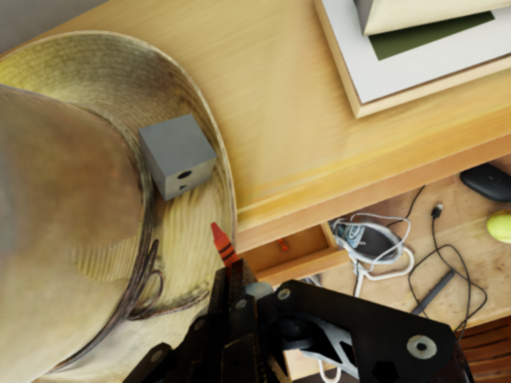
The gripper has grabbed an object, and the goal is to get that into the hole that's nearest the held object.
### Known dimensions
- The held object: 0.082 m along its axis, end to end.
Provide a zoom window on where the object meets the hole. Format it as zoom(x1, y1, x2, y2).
zoom(120, 120, 280, 280)
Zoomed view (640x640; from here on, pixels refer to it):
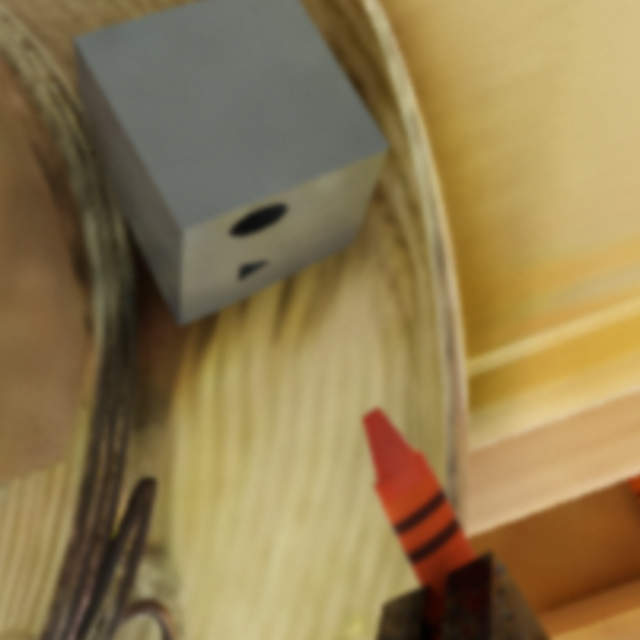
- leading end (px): (369, 410)
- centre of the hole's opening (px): (259, 220)
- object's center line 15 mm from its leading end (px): (414, 501)
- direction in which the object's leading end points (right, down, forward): [-0.46, -0.88, 0.11]
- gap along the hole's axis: 35 mm
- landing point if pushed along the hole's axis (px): (258, 219)
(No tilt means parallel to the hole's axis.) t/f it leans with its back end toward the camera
false
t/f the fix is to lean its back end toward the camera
true
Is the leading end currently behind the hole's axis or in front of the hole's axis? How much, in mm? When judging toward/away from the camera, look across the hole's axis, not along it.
1 mm in front
